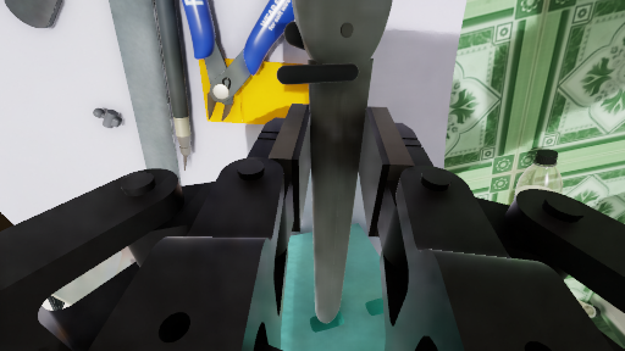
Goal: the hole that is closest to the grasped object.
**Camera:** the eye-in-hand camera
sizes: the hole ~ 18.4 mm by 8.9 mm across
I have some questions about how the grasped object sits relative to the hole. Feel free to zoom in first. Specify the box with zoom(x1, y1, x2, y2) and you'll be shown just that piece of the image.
zoom(230, 211, 370, 351)
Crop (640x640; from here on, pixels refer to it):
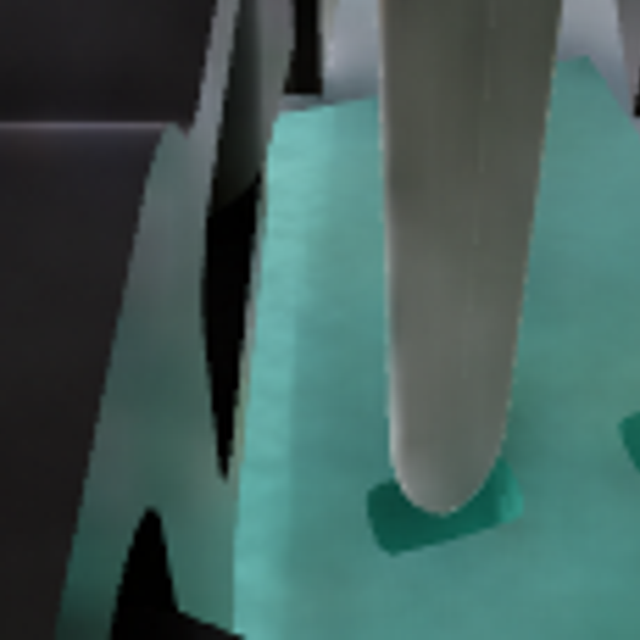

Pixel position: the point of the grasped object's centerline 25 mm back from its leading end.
(452, 347)

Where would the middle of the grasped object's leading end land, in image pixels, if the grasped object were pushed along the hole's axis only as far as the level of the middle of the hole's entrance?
(441, 565)

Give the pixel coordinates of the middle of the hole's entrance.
(444, 502)

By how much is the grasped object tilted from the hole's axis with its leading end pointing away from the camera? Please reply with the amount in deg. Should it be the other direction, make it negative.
-2.2

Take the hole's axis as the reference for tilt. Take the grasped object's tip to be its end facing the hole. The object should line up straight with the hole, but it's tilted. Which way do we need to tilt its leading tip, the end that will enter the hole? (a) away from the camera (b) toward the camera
a

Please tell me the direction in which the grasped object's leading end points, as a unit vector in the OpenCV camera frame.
[0.00, 0.88, 0.48]

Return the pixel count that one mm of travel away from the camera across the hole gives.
8.3

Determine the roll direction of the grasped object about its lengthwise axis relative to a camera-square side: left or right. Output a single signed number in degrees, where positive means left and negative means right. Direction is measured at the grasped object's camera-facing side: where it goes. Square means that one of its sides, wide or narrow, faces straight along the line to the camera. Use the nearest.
-24.6

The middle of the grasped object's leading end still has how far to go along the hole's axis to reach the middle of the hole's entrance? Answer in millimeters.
12.6 mm

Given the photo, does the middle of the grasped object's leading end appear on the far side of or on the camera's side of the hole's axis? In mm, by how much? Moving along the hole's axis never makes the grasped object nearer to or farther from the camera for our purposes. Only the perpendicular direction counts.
7.4 mm to the camera's side

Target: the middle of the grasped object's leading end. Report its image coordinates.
(444, 502)

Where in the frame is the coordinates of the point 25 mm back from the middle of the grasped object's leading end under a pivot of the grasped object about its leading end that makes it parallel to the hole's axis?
(453, 355)
